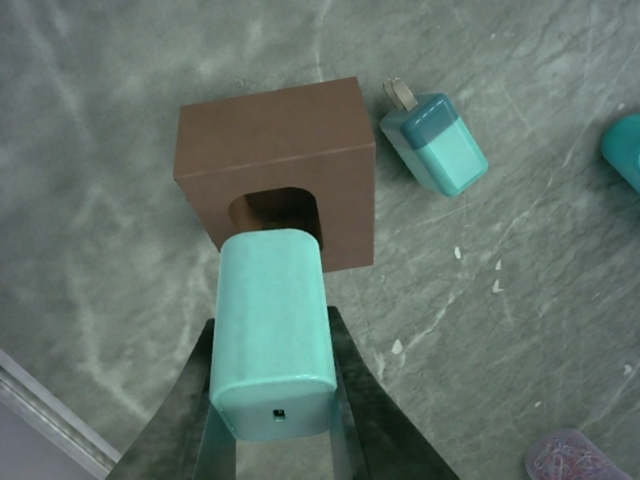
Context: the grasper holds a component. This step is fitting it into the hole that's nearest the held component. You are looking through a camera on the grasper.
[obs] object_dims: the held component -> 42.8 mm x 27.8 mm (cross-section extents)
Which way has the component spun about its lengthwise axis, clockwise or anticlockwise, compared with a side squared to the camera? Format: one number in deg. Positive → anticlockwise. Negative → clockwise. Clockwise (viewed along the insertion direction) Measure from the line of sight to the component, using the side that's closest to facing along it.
4.3

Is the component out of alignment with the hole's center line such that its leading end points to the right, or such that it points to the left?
Right

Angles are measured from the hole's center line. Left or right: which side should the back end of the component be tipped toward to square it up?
Right
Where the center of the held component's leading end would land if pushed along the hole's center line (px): (272, 223)

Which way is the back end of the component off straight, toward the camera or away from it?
Toward the camera, by 6.8°.
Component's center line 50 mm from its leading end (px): (278, 383)
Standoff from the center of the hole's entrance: 5.3 mm

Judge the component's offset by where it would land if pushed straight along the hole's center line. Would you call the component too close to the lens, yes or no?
Yes

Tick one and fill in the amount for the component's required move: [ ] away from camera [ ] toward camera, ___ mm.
Away from camera, 4.4 mm

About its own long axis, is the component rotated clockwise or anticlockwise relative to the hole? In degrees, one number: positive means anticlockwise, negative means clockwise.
-6.3

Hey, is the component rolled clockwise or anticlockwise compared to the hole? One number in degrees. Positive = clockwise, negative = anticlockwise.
6.3
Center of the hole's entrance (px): (280, 230)

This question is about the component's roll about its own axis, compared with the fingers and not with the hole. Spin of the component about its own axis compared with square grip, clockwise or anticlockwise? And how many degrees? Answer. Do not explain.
Anticlockwise, 0.8°
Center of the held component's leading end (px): (273, 236)
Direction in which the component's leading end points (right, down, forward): [-0.10, -0.75, 0.65]
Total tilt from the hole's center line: 7.0°
